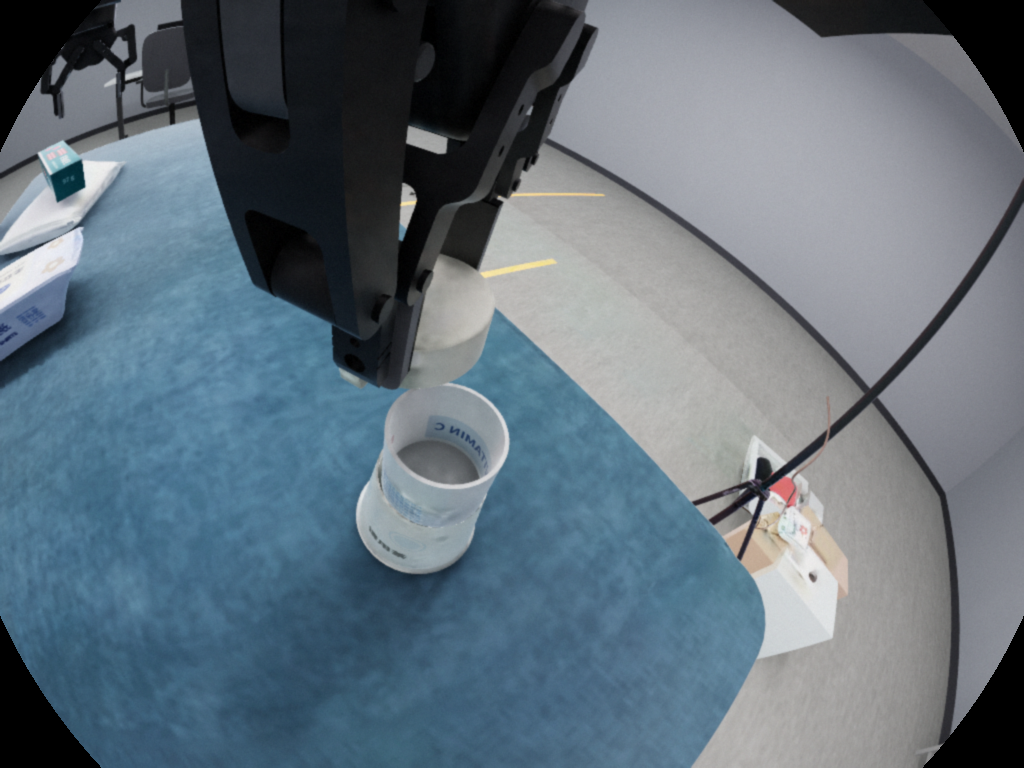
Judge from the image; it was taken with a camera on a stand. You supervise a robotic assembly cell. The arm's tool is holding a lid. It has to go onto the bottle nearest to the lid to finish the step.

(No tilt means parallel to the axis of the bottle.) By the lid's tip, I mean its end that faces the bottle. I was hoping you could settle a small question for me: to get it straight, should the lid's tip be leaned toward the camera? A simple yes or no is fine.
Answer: Yes
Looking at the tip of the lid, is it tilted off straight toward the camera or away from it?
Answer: Away
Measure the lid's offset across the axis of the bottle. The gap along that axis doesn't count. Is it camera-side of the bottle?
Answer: No.
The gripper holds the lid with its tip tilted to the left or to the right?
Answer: The tip is tilted to the right.
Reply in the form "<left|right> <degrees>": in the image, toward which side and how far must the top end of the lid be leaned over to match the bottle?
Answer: right 5
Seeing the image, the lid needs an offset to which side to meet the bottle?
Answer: The right
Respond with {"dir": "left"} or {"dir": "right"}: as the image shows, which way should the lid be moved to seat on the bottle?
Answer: {"dir": "right"}
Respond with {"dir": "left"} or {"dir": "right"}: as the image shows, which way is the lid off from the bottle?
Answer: {"dir": "left"}
